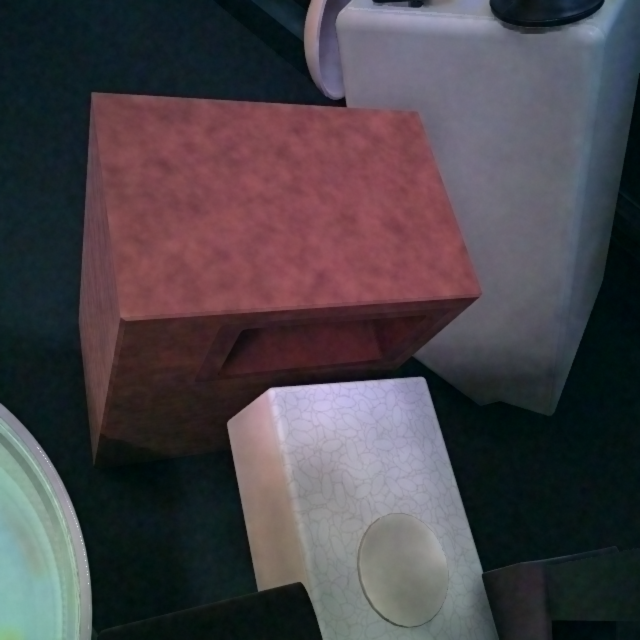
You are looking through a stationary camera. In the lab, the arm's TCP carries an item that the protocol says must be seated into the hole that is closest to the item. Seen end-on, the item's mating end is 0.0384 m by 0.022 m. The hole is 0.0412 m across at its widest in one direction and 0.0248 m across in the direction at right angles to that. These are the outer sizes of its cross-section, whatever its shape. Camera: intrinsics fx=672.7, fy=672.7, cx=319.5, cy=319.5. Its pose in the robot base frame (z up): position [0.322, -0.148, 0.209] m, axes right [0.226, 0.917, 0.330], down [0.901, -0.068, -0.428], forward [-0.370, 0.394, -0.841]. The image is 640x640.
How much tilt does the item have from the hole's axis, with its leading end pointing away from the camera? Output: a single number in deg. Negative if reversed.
-2
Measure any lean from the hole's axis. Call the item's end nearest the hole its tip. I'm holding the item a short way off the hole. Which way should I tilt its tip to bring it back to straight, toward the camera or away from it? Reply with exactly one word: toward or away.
away
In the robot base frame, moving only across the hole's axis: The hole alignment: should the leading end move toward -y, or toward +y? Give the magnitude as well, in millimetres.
0 mm
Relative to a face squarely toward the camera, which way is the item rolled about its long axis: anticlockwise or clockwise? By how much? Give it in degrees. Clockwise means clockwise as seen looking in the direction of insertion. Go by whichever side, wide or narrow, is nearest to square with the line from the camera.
Clockwise, 33 degrees
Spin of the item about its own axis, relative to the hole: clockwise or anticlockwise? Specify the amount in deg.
Clockwise, 10 degrees
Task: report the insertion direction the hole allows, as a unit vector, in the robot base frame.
[-1.00, 0.00, 0.00]
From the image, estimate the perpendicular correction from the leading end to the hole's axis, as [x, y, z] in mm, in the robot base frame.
[0.0, 0.5, 2.3]
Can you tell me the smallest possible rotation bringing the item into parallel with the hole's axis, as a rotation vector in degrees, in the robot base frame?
[0, -2, -1]
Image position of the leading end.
[326, 397]
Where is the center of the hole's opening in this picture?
[320, 346]
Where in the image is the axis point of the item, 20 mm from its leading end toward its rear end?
[349, 491]
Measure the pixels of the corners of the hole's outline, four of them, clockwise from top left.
[242, 329], [428, 314], [381, 358], [216, 376]
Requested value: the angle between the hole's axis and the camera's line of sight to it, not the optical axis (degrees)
70 degrees
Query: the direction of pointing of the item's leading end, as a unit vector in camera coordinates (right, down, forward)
[-0.23, -0.91, 0.34]
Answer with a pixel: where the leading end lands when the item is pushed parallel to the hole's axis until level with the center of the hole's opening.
[315, 350]
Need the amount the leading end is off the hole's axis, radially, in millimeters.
2 mm
